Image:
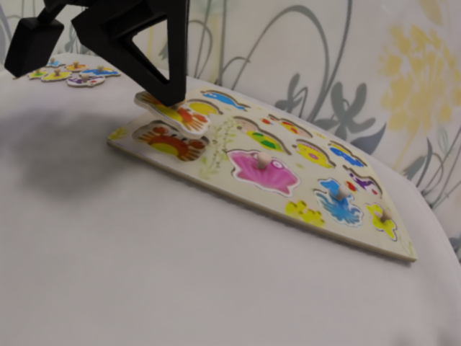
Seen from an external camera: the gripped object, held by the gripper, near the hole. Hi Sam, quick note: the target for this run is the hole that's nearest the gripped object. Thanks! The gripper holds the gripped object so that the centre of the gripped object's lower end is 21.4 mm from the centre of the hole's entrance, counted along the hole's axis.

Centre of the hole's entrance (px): [171, 137]
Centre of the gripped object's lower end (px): [173, 112]
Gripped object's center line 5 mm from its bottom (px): [176, 107]
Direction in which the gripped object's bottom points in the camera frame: [-0.52, 0.70, 0.49]
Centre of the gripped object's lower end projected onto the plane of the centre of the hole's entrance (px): [169, 137]
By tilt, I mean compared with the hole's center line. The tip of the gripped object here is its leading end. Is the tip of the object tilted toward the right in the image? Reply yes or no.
no
